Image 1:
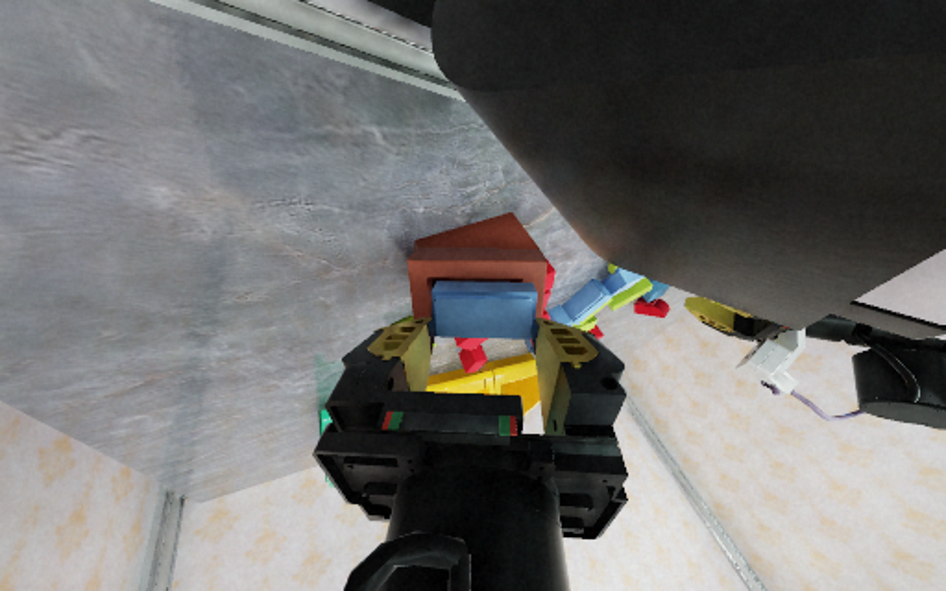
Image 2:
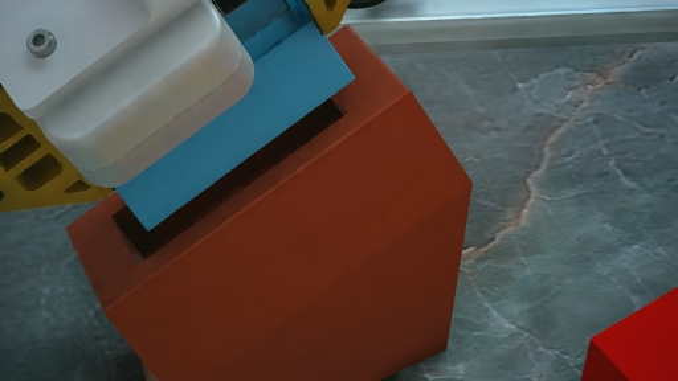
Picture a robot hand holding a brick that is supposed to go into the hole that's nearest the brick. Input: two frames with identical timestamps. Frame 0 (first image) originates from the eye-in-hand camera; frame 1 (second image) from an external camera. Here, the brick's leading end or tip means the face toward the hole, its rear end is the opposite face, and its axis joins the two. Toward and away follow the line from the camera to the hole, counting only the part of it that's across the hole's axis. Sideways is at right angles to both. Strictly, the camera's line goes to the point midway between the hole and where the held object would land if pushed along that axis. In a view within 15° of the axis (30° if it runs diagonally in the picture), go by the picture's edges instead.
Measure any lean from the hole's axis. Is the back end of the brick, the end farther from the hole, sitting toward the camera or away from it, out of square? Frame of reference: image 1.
Toward the camera
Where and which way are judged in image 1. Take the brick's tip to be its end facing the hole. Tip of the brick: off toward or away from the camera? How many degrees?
Away, 4.1°
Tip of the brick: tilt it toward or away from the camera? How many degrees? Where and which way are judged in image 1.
Toward, 4.1°
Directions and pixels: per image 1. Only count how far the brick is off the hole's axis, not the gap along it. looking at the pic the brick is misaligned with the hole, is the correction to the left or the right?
to the left
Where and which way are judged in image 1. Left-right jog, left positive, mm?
6.9 mm
